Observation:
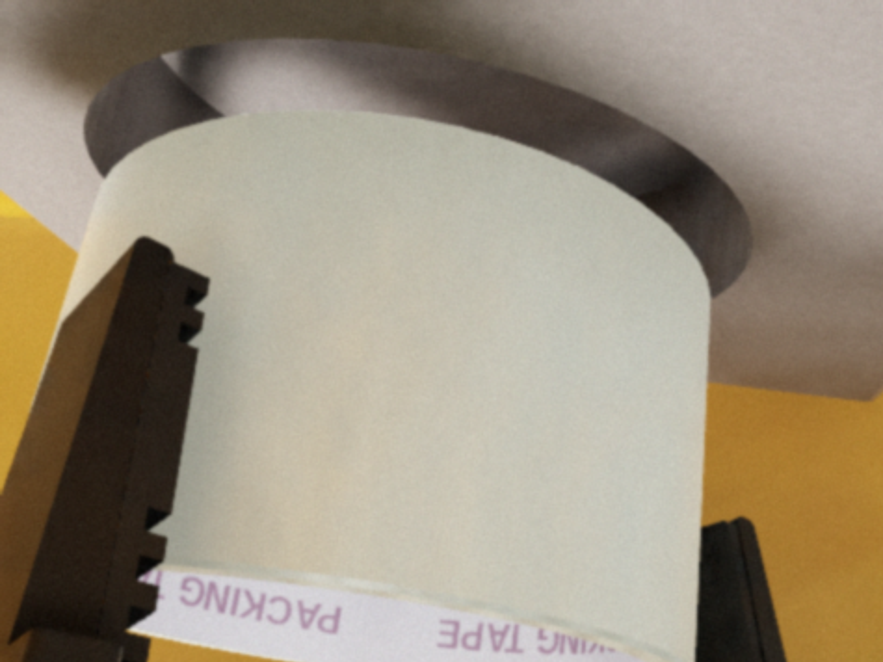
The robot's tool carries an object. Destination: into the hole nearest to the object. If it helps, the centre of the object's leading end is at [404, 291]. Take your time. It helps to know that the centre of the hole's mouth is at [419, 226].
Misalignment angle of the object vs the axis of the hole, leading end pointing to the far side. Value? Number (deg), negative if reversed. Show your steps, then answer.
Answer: If it were straight, the object would be seen about 72° from end-on
It's seen about 65° from end-on
Its rear end leans 72 - 65 = 7° to the near side, so its leading end points to the far side
=> 7
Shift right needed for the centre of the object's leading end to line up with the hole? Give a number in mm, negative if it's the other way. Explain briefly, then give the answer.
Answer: Leading end at [404, 291], hole at [419, 226]
Gap along the axis ≈ 8.0 mm
Pushed straight in, it lands at [414, 239]
Its miss has a component of 3.1 px left
Scale that way ≈ 7.16 px/mm
Offset = 3.1 / 7.16 = 0.4 mm
=> 0.4
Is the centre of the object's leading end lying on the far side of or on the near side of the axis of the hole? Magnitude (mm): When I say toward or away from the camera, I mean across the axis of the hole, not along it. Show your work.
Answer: Leading end at [404, 291], hole at [419, 226]
Gap along the axis ≈ 8.0 mm
Pushed straight in, it lands at [414, 239]
Its miss has a component of 13.3 px to the far side
Scale that way ≈ 2.63 px/mm
Offset = 13.3 / 2.63 = 5.1 mm
=> 5.1 mm to the far side
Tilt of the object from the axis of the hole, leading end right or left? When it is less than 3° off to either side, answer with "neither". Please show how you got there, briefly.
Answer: Leading end at [404, 291]
30 mm back along its center line: [368, 498]
If it were straight, that would be at [365, 502]
The difference has a component of 2.7 px right
At about 7.66 px/mm, that's 2.7 / 7.66 = 0.4 mm
Its rear end leans asin(0.4 / 30) = 1° that way, so its leading end points left
=> neither
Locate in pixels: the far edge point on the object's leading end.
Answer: [386, 391]
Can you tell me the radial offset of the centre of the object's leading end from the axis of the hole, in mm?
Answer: 5.1
